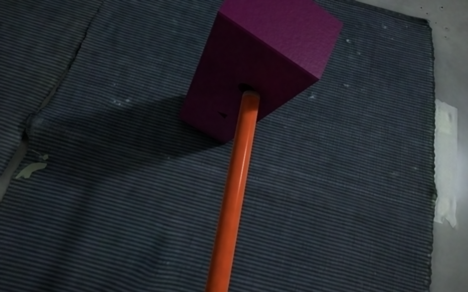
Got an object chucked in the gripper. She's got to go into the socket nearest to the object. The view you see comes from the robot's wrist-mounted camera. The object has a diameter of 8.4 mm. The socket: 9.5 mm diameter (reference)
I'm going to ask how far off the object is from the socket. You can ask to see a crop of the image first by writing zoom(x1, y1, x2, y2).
zoom(200, 60, 300, 160)
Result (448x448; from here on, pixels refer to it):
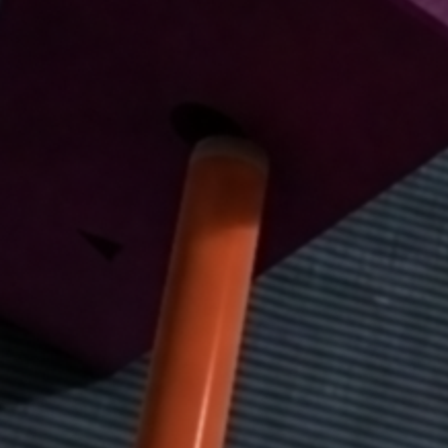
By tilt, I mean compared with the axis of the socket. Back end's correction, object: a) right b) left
b
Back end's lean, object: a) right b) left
a
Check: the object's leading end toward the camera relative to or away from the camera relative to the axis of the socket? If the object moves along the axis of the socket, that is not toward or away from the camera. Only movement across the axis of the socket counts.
Toward
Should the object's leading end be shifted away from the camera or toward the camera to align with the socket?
Away
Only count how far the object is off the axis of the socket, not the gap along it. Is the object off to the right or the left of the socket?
It's off to the right.
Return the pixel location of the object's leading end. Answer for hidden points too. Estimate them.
[230, 155]
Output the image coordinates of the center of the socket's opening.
[209, 131]
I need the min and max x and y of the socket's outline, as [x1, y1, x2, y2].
[169, 102, 249, 159]
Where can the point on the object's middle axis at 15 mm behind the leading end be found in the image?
[208, 282]
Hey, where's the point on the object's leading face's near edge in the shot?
[241, 136]
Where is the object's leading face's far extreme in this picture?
[221, 174]
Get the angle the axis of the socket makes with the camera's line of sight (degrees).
60
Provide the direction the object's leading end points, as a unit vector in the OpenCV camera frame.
[0.18, -0.93, 0.33]
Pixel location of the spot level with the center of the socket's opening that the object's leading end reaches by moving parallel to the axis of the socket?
[241, 135]
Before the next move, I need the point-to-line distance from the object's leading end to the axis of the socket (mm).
4
